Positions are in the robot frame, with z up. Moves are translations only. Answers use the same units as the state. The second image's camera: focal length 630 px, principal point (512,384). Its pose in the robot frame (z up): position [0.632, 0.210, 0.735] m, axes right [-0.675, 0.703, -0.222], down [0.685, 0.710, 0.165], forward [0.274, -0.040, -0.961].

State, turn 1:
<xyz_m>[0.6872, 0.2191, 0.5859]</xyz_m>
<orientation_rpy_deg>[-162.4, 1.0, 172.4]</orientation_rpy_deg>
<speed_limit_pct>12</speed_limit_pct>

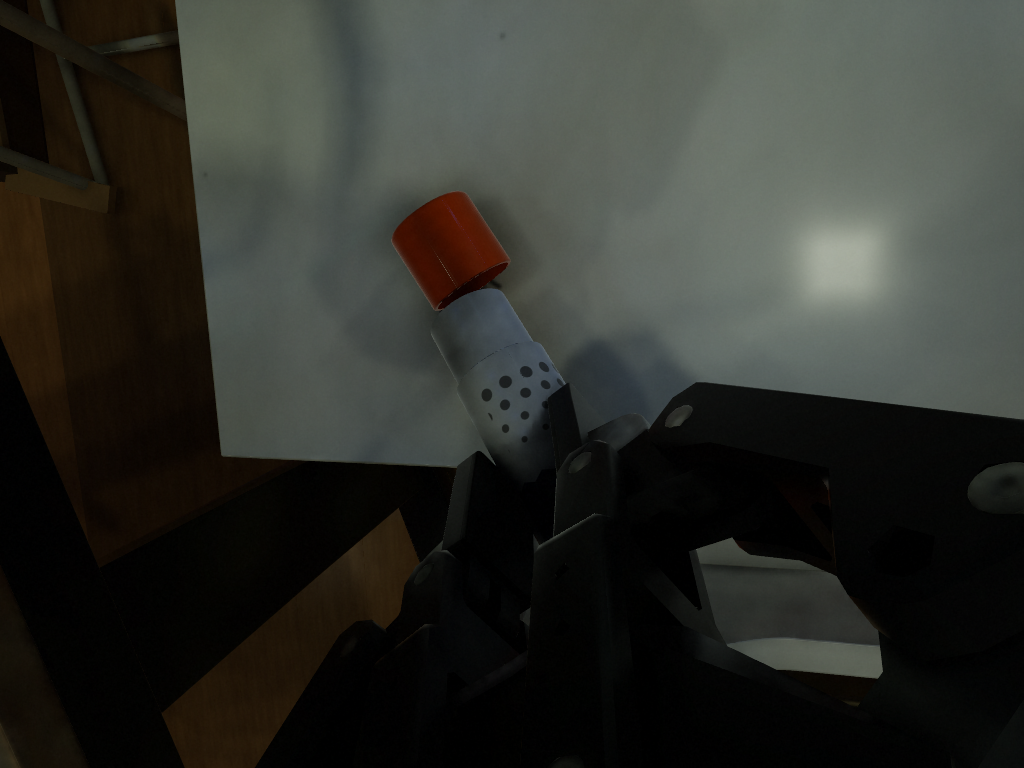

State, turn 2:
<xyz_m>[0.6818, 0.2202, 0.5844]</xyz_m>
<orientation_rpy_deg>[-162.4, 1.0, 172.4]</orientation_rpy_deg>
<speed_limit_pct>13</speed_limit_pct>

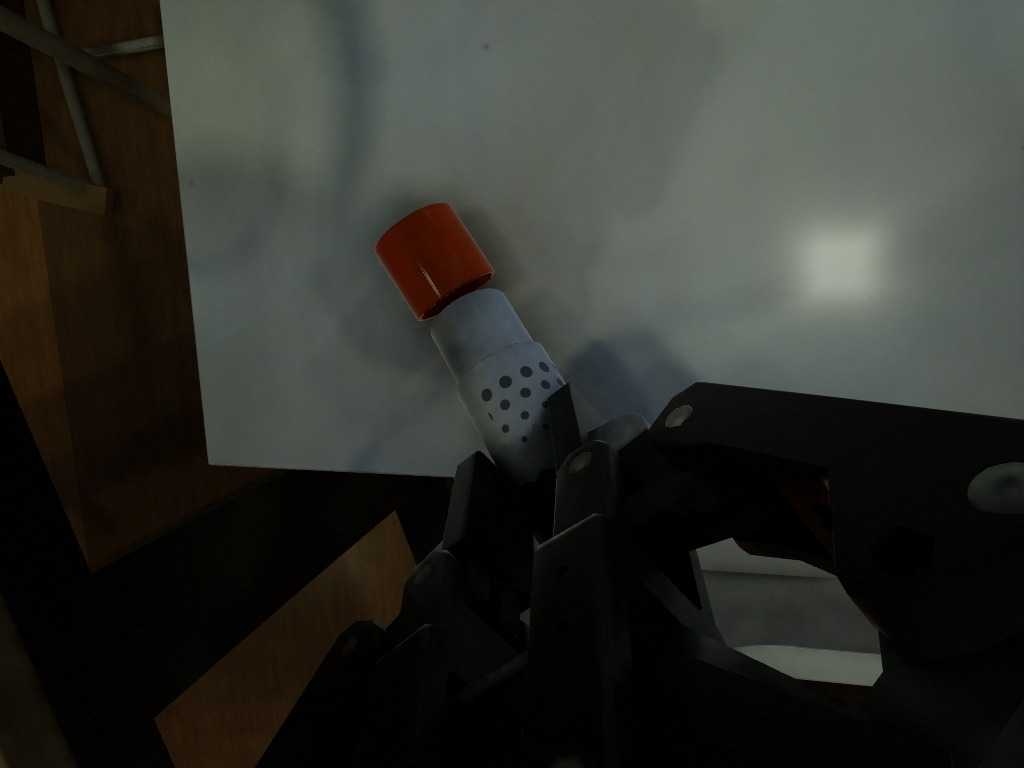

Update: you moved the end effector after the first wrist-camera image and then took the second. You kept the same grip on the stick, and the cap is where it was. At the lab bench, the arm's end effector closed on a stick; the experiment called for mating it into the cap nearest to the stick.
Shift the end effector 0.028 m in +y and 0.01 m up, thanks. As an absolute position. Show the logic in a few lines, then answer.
Now at [0.6818, 0.2202, 0.5844]
Move by [0.0000, 0.0280, 0.0100]
x: 0.6818 + 0.0000 = 0.6818
y: 0.2202 + 0.0280 = 0.2482
z: 0.5844 + 0.0100 = 0.5944
Answer: [0.6818, 0.2482, 0.5944]
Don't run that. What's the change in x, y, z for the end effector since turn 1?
[-0.0054, 0.0011, -0.0015]
